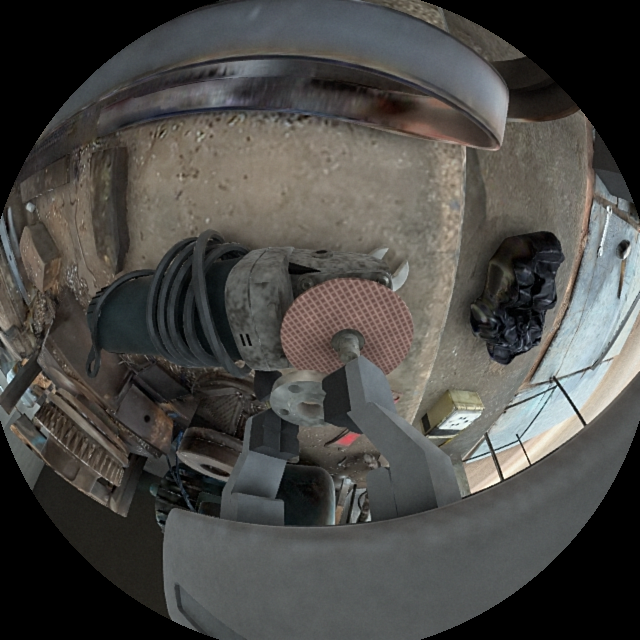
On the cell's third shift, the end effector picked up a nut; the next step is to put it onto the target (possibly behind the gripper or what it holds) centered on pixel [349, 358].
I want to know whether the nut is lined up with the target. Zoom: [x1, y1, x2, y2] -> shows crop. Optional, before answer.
[230, 330, 370, 470]
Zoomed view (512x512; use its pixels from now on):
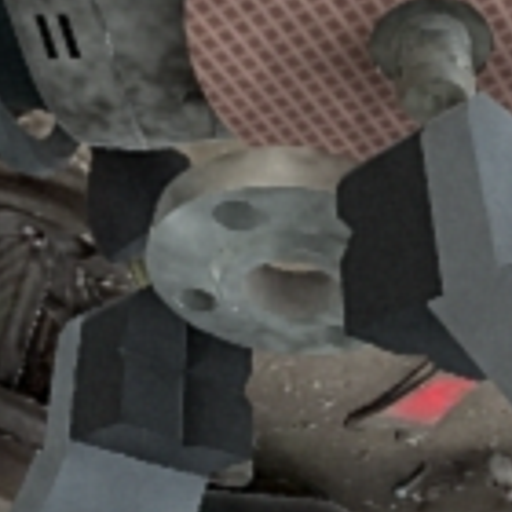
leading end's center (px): x=295, y=244
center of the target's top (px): x=435, y=102
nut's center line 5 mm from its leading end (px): x=291, y=282
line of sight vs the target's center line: 42.4°
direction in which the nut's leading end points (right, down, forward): [0.05, -0.55, 0.83]
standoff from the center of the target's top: 18.8 mm
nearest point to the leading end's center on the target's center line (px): x=444, y=225
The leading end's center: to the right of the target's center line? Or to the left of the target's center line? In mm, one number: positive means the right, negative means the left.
-15.3
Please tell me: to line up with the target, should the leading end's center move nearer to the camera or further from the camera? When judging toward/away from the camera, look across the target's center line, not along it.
nearer
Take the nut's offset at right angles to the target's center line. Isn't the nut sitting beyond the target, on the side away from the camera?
Yes
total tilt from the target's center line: 0.9°
